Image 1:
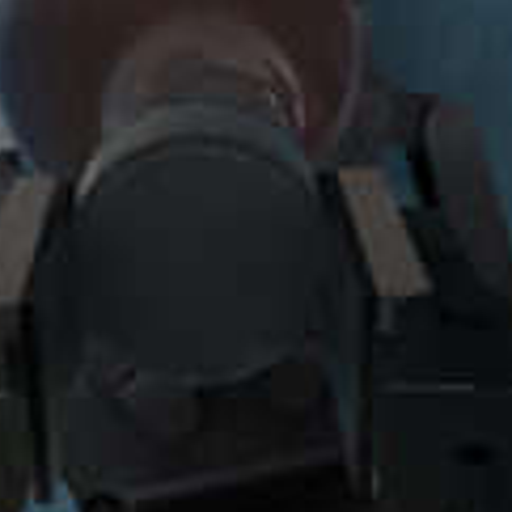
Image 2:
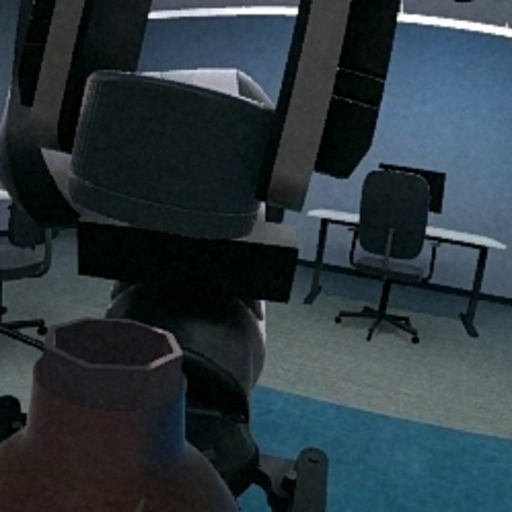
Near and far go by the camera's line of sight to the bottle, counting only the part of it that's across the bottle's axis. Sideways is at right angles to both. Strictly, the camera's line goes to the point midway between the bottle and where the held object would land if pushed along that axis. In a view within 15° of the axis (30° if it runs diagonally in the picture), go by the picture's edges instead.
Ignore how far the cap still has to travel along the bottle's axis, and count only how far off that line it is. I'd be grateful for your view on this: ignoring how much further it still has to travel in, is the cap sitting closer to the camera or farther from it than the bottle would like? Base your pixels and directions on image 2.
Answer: closer

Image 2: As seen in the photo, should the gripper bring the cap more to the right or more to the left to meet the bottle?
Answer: It should bring it more to the left.

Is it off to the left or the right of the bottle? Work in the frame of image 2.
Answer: right

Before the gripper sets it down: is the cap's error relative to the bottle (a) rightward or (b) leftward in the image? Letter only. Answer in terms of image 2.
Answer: a

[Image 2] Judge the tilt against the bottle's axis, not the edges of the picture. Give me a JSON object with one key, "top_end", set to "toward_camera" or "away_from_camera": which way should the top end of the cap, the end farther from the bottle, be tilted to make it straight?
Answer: {"top_end": "away_from_camera"}

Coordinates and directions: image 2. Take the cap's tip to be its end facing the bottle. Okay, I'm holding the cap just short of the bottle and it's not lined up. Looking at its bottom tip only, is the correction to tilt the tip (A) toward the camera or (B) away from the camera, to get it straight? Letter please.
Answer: A

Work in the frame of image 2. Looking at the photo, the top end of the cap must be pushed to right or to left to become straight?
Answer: left

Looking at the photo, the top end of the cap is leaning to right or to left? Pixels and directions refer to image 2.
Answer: right

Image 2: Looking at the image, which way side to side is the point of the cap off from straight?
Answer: Left
